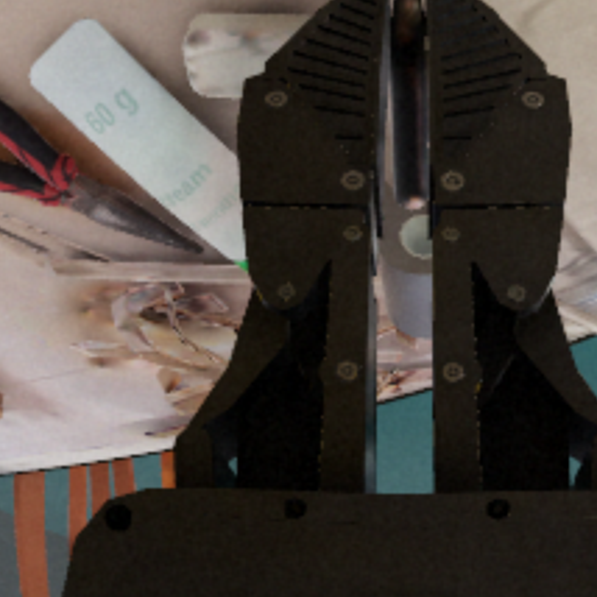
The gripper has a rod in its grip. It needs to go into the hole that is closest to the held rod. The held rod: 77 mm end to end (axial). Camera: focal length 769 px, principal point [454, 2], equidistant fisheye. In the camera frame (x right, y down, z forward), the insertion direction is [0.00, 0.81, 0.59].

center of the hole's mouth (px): [424, 236]
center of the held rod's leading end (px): [411, 199]
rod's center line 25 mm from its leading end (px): [409, 132]
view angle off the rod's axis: 50°
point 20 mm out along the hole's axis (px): [422, 199]
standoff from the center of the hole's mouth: 0.0303 m
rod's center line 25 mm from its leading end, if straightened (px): [407, 143]
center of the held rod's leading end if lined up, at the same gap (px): [421, 178]
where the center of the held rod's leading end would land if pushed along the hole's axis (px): [415, 257]
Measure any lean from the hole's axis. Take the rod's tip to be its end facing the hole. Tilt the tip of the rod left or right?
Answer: Right
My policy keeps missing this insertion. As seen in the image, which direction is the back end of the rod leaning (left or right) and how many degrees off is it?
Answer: Right, 2 degrees
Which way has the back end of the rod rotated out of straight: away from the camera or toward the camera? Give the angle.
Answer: Away from the camera, 11°
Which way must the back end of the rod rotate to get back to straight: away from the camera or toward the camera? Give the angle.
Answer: Toward the camera, 11°
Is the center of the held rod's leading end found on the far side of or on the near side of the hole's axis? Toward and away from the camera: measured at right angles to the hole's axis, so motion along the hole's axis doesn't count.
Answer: near side
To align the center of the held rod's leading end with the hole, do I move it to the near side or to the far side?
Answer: far side
